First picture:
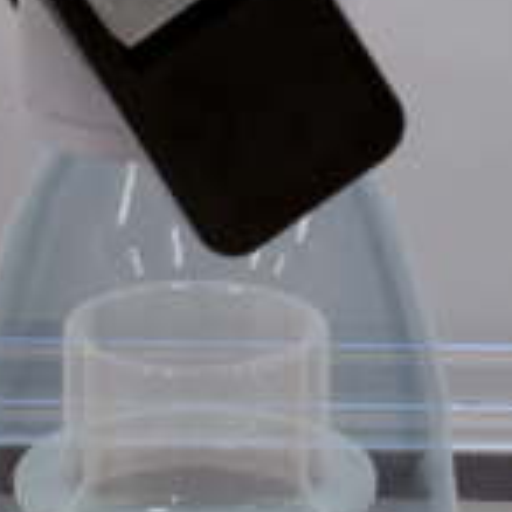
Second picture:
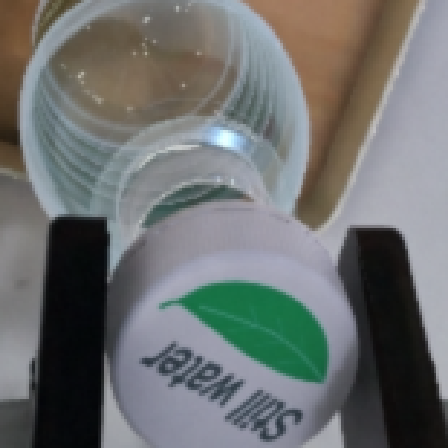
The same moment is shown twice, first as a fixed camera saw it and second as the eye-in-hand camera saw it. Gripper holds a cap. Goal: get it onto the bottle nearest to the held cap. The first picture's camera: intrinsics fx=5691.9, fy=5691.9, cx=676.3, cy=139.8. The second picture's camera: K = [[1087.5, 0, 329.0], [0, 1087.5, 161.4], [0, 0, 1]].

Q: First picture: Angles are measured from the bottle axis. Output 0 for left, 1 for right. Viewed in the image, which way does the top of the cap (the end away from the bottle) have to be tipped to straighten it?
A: 1
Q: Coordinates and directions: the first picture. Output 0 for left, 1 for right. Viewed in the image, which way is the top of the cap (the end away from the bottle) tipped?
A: 0
